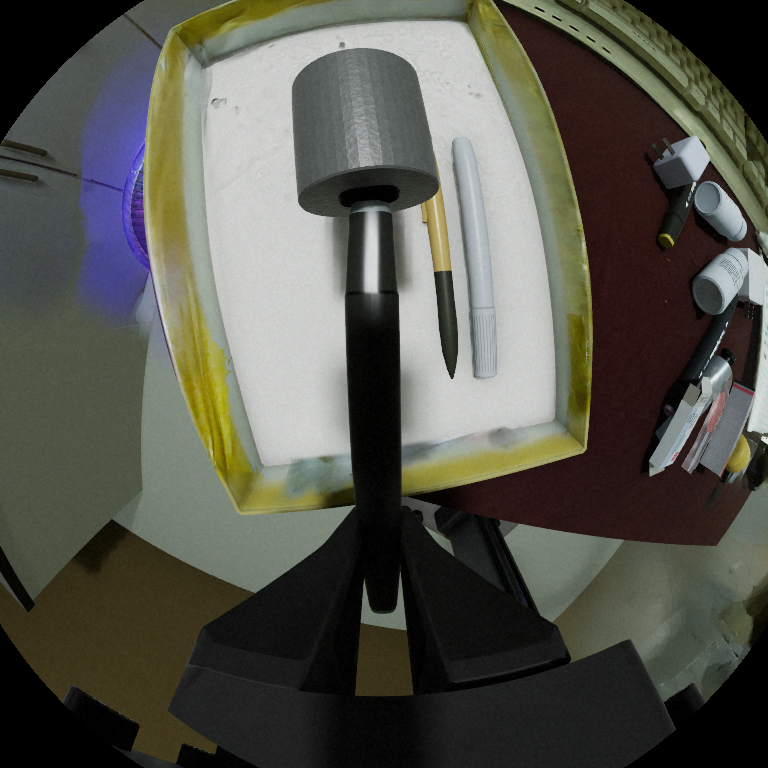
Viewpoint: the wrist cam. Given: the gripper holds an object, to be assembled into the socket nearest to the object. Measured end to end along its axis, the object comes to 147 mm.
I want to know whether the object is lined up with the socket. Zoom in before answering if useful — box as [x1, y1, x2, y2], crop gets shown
[280, 120, 530, 370]
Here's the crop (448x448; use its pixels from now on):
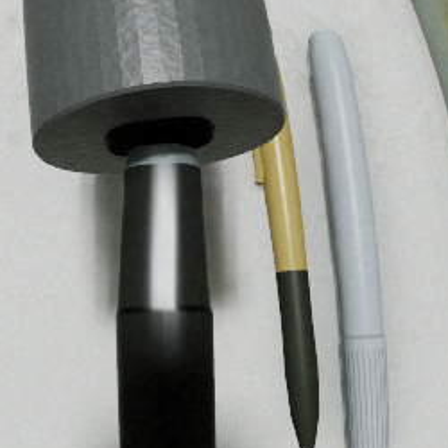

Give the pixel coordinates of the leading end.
(162, 154)

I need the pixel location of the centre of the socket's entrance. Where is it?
(160, 137)

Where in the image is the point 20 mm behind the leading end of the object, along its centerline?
(164, 277)

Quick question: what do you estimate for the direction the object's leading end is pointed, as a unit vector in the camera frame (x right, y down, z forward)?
[-0.02, -0.97, -0.23]

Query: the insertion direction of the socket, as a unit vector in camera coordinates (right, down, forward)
[-0.12, -0.96, -0.25]

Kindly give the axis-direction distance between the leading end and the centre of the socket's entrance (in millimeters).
2.3

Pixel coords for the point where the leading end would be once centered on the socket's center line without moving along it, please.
(161, 151)

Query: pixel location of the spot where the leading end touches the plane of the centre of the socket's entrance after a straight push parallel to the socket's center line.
(160, 141)

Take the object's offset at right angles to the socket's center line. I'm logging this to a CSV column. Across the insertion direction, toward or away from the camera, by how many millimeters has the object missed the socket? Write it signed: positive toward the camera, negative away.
-1.6

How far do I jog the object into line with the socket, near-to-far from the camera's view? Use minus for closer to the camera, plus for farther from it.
-1.6 mm

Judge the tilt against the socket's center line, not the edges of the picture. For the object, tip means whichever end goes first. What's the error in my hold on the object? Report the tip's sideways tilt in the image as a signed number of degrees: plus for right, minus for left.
6°

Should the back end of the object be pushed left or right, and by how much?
Right, 6°

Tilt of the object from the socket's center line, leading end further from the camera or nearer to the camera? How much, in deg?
1 deg further
